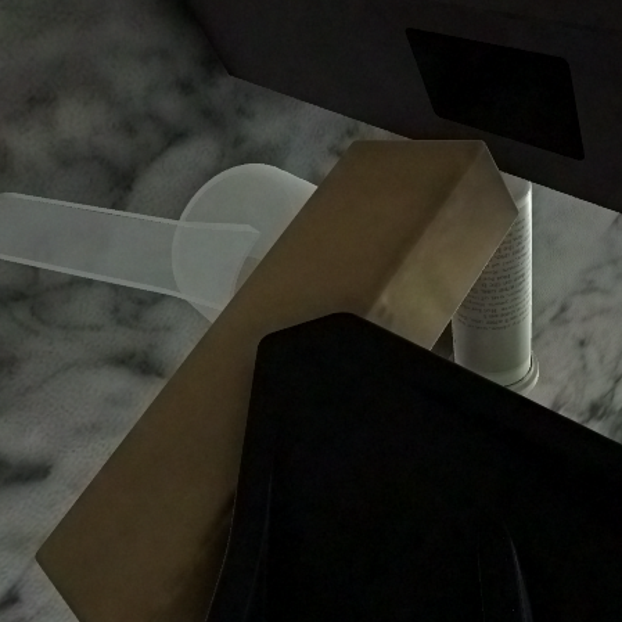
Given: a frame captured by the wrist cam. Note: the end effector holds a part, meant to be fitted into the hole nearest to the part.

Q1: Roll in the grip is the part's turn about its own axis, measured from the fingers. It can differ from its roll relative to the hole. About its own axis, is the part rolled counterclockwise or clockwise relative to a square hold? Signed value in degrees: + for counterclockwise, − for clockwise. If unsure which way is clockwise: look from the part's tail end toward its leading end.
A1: 8
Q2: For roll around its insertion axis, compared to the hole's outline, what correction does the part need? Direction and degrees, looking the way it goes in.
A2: Clockwise 10°
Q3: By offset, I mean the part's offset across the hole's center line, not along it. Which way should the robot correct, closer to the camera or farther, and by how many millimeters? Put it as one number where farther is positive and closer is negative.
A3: -5.6 mm
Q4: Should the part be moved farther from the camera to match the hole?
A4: No
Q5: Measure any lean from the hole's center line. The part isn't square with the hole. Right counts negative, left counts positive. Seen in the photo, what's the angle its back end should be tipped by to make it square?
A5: 7°
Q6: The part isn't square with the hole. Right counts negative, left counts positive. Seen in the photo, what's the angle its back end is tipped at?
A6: -7°
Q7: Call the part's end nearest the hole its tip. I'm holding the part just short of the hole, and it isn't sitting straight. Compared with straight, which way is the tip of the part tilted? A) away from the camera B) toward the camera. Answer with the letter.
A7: A
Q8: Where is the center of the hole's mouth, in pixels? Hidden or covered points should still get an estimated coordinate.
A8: [491, 92]
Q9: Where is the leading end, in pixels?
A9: [434, 172]
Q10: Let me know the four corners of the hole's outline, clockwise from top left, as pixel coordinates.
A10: [403, 26], [568, 58], [585, 162], [435, 115]
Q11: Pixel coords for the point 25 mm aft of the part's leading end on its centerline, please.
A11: [340, 304]
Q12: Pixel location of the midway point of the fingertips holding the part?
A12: [332, 358]
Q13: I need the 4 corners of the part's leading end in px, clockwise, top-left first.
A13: [353, 137], [485, 136], [524, 212], [394, 200]
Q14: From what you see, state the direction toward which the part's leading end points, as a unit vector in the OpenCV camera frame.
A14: [0.57, -0.77, 0.27]
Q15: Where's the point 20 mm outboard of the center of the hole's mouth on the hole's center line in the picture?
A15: [397, 188]
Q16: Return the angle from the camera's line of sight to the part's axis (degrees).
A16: 59
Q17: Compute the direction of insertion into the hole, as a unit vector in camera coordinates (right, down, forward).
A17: [0.69, -0.71, 0.15]
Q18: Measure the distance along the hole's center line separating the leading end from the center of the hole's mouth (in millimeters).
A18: 12.1
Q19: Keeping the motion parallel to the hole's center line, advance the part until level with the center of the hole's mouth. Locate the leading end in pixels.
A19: [486, 117]
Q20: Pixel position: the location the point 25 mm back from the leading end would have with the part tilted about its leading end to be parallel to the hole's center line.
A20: [318, 293]
